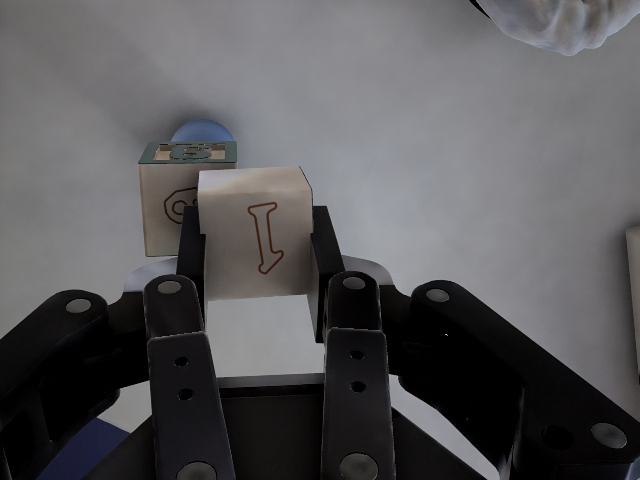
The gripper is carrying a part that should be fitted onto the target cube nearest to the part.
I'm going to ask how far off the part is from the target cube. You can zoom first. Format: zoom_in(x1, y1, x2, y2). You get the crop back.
zoom_in(110, 20, 500, 410)
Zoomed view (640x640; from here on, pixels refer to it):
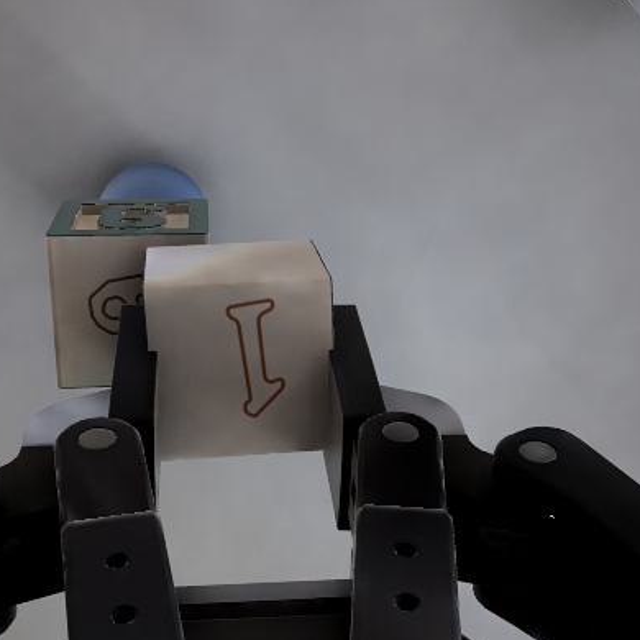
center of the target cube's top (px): [131, 312]
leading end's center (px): [233, 320]
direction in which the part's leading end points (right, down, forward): [-0.13, -0.32, 0.94]
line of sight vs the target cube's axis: 18°
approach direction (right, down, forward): [-0.12, -0.34, 0.93]
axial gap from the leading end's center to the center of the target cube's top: 2.0 mm
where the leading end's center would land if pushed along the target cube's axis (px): [233, 317]
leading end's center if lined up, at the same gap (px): [130, 315]
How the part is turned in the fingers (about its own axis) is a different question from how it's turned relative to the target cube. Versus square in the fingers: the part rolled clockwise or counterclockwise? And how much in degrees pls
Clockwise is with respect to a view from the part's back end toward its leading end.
counterclockwise, 3°
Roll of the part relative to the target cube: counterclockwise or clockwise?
counterclockwise
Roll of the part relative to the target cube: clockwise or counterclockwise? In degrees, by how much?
counterclockwise, 2°
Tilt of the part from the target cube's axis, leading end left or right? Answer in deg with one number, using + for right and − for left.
0
